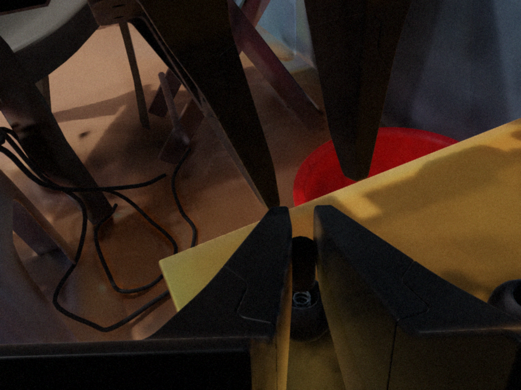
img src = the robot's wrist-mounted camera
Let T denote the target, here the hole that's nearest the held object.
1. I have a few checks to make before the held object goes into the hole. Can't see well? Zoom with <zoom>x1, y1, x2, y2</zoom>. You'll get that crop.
<zoom>240, 210, 360, 330</zoom>
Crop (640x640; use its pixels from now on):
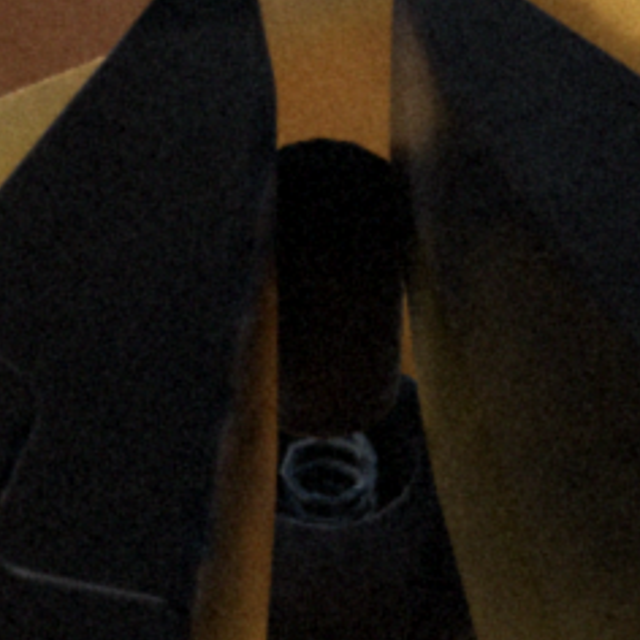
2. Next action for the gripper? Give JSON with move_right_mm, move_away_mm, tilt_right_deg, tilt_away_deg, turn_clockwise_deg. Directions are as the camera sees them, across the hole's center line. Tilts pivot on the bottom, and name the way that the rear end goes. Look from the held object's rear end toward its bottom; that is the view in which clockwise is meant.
{"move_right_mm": 0.2, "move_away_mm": 0.4, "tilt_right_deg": -4, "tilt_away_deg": -10, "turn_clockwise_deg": 0}
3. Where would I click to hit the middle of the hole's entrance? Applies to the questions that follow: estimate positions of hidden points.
[327, 444]
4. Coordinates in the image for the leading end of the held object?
[320, 388]
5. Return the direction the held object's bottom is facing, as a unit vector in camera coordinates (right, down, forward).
[0.03, 0.85, 0.52]
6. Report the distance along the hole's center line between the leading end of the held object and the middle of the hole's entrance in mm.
5 mm
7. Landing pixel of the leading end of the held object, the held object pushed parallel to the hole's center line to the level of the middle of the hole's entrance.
[324, 451]
